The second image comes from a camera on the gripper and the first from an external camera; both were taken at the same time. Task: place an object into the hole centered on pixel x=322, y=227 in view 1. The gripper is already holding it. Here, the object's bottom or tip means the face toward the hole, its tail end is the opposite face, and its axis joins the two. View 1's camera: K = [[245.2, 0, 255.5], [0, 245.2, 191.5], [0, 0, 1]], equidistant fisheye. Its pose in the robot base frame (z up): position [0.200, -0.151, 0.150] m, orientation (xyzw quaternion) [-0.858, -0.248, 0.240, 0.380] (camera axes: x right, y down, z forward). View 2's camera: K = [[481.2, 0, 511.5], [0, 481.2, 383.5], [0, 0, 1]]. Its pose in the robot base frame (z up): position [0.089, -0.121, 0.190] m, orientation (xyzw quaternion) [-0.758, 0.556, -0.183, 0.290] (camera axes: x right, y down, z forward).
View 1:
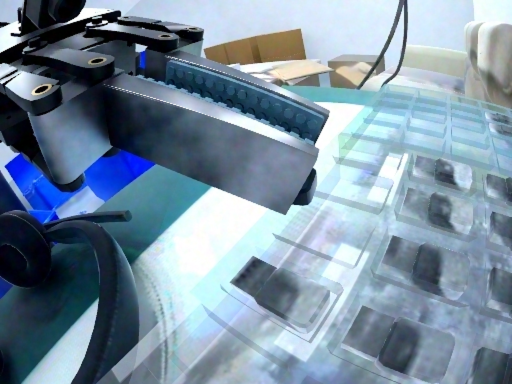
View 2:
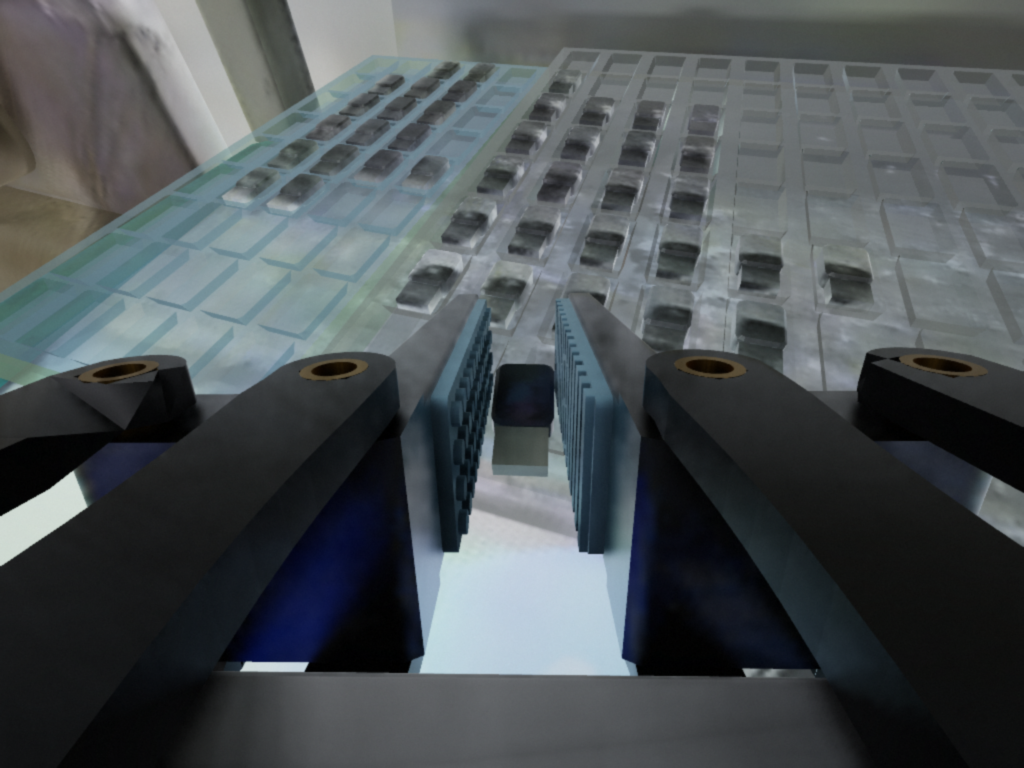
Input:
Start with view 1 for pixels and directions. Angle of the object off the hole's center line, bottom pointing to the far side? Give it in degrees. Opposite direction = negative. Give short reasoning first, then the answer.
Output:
If it were straight, the object would be seen about 53° from end-on
It's seen about 52° from end-on
Its tail end leans 53 - 52 = 1° to the near side, so its bottom points to the far side
Answer: +1
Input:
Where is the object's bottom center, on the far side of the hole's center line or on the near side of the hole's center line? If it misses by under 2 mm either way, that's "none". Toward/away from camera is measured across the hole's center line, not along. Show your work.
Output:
View 1: bottom at x=276, y=190, hole at x=322, y=227
View 2: bottom at x=523, y=425, hole at x=548, y=393
Let g be the gap along the axis, d the offset away from view 1's camera, and s the offset to the right in view 1
s ≈ -14.5 mm
In view 1 it looks 14.4 mm out along the axis: 0.67 g + 0.73 d + 0.09 s = 14.4
In view 2 it looks -7.8 mm out along the axis: 0.63 g - 0.29 d + 0.72 s = -7.8
Solving: g = 9.9 mm, d = 12.4 mm
Answer: far side
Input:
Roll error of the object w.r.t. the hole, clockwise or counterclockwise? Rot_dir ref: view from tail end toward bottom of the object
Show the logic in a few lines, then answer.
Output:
Across its bottom, its midline runs from x=241, y=187 to x=314, y=194
Matched to the hole, that would run from x=246, y=181 to x=310, y=201
So it's rolled about 15° counterclockwise
Answer: counterclockwise
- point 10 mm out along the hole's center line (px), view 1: x=321, y=206
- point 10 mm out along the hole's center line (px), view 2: x=549, y=369
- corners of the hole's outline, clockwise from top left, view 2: x=533, y=344, x=596, y=357, x=567, y=453, x=495, y=434
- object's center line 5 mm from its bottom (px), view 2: x=523, y=413
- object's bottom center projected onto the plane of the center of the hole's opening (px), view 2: x=524, y=447
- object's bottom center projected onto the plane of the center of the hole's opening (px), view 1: x=280, y=210
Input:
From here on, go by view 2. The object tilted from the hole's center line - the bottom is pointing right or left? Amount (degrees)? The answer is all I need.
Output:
0°
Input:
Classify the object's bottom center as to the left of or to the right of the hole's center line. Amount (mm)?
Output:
left, 6.6 mm
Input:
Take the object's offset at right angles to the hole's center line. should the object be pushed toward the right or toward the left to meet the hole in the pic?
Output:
toward the right
